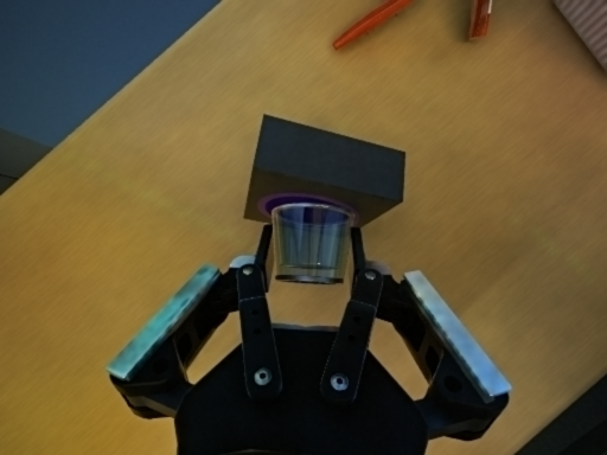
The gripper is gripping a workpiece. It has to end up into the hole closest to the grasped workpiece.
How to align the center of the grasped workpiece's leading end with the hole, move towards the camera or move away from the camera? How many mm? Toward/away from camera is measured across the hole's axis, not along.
Unclear from this view: probably between 4.0 mm away and 14.0 mm away. A closer look or another angle would help.
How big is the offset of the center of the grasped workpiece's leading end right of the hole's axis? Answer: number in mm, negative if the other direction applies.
3.0
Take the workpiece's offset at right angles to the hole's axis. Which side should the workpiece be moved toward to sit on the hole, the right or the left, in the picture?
left
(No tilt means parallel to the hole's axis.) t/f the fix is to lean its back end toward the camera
true
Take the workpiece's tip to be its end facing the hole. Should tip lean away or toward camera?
away
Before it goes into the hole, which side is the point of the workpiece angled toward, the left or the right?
It's angled toward the left.
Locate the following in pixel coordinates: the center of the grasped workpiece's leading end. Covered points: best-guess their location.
(313, 214)
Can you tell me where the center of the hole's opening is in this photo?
(308, 214)
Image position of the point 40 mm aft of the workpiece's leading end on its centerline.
(309, 282)
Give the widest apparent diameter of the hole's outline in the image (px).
88 px
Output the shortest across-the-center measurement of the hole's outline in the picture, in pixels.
29 px
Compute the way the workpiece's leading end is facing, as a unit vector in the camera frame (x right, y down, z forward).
[0.06, -0.98, 0.20]
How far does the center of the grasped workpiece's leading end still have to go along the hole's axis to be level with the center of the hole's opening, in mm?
3.0 mm
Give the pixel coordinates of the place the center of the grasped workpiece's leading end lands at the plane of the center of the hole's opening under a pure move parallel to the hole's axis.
(313, 209)
